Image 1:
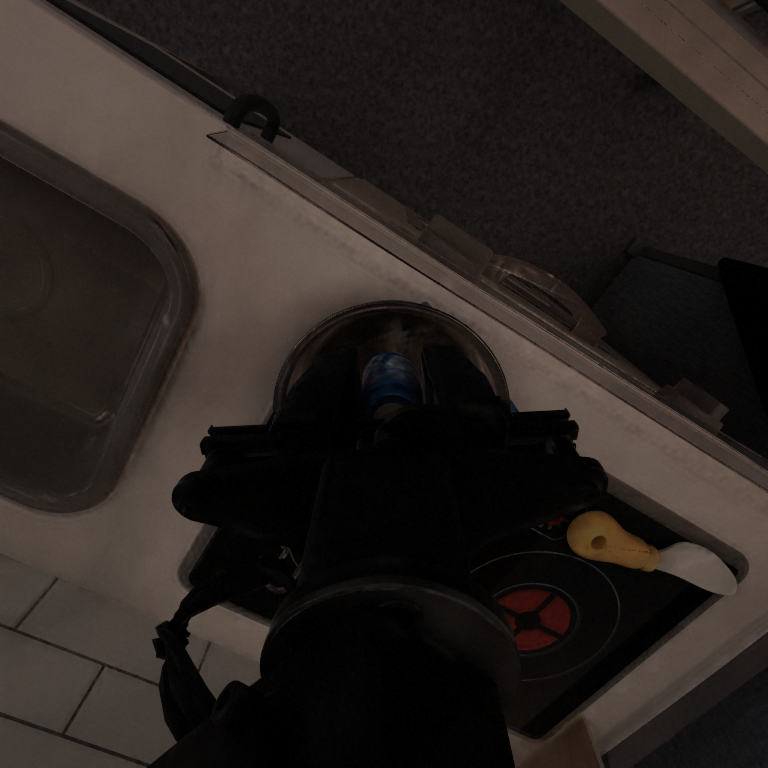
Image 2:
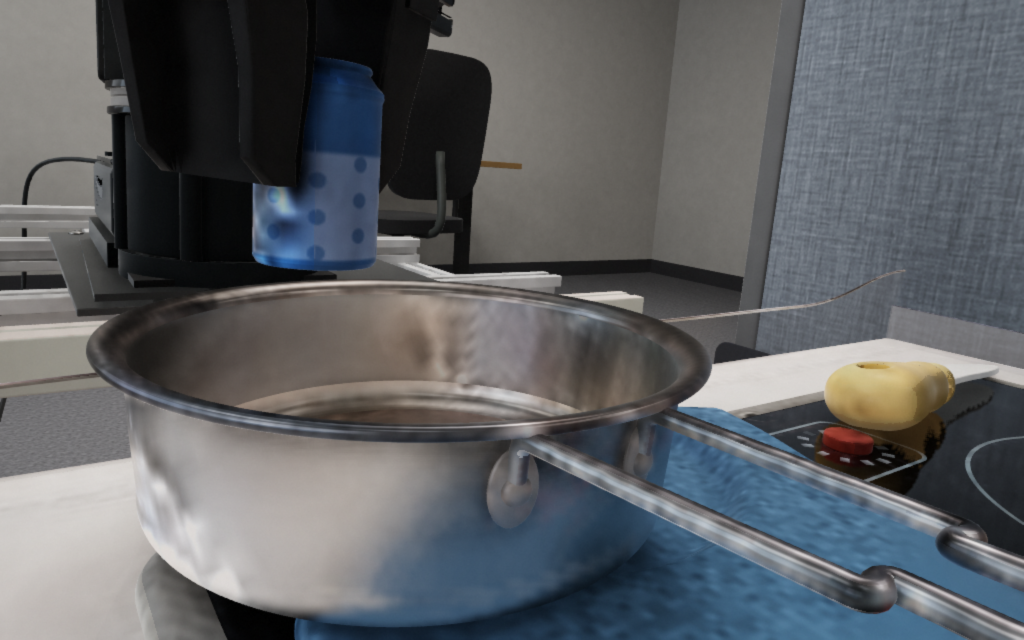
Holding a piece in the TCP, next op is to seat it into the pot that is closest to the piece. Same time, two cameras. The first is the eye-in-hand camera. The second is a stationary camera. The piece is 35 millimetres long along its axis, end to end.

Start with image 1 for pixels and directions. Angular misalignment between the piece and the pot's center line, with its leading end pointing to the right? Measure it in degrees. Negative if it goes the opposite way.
-1

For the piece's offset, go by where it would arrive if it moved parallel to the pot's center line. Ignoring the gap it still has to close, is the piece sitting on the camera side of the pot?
Yes

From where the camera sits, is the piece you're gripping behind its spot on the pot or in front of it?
In front
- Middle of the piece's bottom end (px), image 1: (391, 377)
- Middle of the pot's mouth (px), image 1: (390, 417)
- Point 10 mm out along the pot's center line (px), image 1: (390, 429)
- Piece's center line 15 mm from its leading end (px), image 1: (391, 394)
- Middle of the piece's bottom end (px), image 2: (315, 262)
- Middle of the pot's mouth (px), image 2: (415, 326)
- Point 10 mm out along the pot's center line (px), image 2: (417, 269)
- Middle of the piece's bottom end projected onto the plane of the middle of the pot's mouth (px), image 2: (315, 309)
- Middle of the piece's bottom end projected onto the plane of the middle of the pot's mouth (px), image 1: (391, 369)
